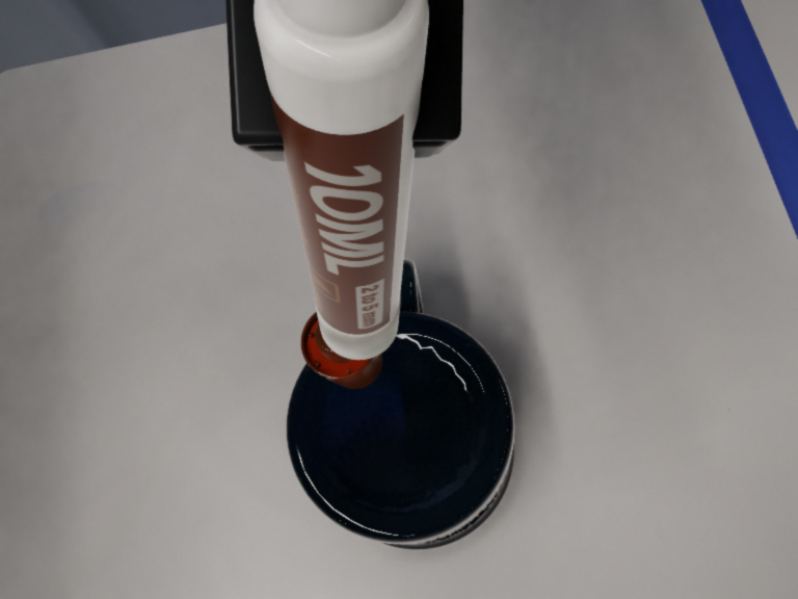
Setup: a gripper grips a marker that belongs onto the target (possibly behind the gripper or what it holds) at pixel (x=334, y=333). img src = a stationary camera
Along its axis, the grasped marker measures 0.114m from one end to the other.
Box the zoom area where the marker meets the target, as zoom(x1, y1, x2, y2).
zoom(260, 210, 440, 390)
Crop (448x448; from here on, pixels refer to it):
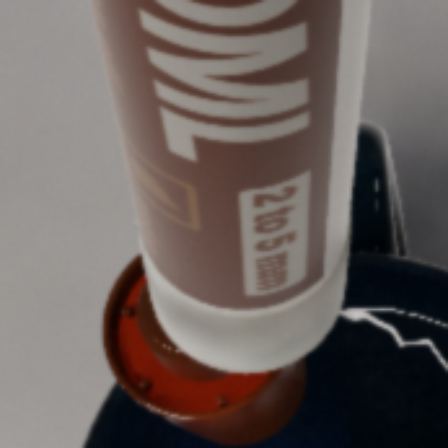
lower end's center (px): (247, 281)
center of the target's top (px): (186, 306)
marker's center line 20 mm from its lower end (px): (243, 195)
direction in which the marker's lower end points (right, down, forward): [-0.04, 0.38, 0.92]
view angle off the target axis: 20°
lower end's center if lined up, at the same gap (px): (181, 299)
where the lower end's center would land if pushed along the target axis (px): (252, 288)
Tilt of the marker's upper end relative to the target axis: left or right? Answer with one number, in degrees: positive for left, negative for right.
-9
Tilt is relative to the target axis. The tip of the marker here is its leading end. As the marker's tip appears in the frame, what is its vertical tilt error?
Tip tilted down
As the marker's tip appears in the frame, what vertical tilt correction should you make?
Tip tilted up
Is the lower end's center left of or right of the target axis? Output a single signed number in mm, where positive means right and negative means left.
6.1
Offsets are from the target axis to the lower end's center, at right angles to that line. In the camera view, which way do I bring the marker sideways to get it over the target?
To the left
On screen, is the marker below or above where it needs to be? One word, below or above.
above
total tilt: 9°
